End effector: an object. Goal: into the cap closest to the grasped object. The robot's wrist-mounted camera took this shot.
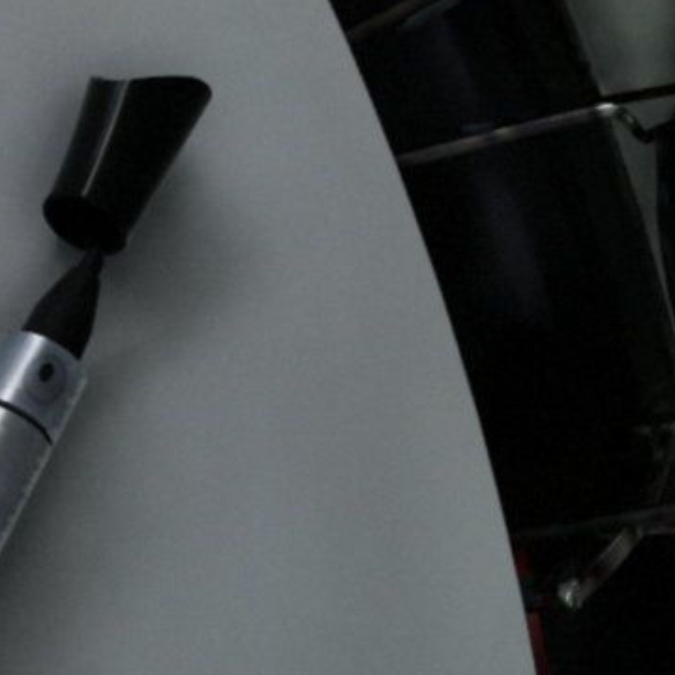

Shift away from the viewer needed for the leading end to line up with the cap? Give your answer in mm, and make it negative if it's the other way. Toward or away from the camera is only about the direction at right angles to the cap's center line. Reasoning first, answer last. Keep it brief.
Leading end at (99, 247), cap at (84, 224)
Gap along the axis ≈ 2.7 mm
Pushed straight in, it lands at (105, 235)
Its miss has a component of 0.7 px toward the viewer
Scale that way ≈ 3.21 px/mm
Offset = 0.7 / 3.21 = 0.2 mm
Final answer: 0.2

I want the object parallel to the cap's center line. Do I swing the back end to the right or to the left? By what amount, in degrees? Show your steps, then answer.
Leading end at (99, 247)
30 mm back along its center line: (25, 393)
If it were straight, that would be at (21, 391)
The difference has a component of 3.8 px to the right
At about 6.45 px/mm, that's 3.8 / 6.45 = 0.6 mm
Its back end leans asin(0.6 / 30) = 1° that way, so its leading end points to the left
Final answer: left, 1 degree

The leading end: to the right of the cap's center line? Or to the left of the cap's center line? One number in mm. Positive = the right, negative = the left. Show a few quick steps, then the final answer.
Leading end at (99, 247), cap at (84, 224)
Gap along the axis ≈ 2.7 mm
Pushed straight in, it lands at (105, 235)
Its miss has a component of 24.2 px to the right
Scale that way ≈ 5.95 px/mm
Offset = 24.2 / 5.95 = 4.1 mm
Final answer: 4.1
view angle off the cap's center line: 57 degrees
